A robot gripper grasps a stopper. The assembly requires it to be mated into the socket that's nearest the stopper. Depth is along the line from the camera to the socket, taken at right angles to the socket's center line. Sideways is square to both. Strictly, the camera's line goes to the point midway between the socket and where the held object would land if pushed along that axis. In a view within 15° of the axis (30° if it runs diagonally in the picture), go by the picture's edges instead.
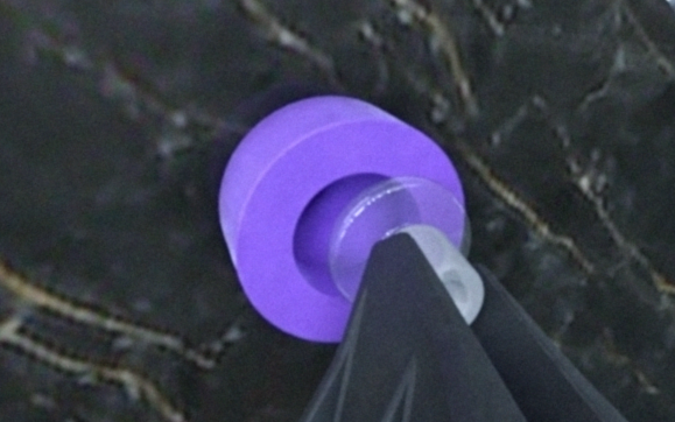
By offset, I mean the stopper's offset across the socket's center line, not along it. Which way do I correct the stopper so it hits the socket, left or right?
left

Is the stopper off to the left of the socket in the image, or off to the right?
It's off to the right.

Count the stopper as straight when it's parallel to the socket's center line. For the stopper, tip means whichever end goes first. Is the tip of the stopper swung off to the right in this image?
Yes.

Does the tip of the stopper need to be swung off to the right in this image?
No.

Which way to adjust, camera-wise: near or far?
Far.
